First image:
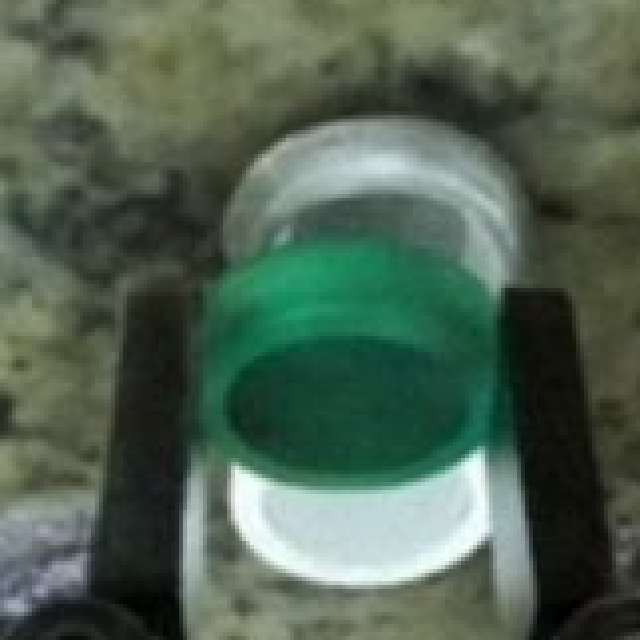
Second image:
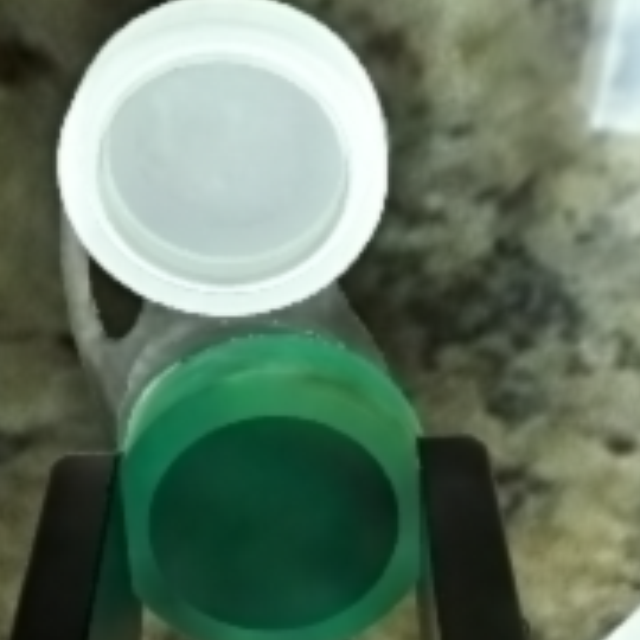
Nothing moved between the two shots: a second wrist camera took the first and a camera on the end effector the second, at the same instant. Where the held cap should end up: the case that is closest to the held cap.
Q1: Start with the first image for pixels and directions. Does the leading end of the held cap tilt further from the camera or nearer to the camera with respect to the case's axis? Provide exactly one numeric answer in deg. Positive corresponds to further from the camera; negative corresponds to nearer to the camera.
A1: -6
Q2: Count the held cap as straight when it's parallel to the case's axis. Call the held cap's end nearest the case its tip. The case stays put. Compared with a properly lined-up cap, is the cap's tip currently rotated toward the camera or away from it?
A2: The tip is rotated 6° toward the camera.
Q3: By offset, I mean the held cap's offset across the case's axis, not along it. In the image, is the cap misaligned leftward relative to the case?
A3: Yes
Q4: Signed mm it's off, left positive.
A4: 3.7 mm
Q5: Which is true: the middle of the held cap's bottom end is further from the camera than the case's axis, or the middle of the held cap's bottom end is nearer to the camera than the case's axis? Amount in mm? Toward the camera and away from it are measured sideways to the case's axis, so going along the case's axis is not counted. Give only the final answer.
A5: further, 1.1 mm
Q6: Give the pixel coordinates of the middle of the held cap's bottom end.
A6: [347, 333]
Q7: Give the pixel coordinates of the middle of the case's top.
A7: [381, 282]
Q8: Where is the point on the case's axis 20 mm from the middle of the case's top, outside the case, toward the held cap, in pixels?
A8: [390, 433]
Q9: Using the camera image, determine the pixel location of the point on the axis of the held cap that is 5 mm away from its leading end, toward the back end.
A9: [347, 374]
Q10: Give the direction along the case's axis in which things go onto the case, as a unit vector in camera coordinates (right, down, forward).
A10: [-0.05, -0.66, 0.75]
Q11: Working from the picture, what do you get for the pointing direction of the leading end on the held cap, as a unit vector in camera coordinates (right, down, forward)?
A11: [-0.03, -0.74, 0.67]
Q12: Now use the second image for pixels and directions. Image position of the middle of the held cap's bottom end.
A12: [275, 470]
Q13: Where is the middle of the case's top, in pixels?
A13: [243, 444]
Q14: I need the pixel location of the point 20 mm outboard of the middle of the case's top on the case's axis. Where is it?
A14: [232, 589]
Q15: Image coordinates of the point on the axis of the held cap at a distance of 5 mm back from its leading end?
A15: [274, 500]
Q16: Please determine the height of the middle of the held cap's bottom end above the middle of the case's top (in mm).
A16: 5.9 mm
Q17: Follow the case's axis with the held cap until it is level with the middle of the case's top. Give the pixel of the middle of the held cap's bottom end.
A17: [276, 433]
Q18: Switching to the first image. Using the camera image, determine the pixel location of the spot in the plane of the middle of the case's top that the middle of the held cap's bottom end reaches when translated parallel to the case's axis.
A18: [345, 291]
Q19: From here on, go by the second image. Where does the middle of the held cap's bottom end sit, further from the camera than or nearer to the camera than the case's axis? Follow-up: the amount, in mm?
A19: nearer, 1.7 mm
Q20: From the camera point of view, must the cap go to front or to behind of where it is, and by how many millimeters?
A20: To behind, 1.7 mm
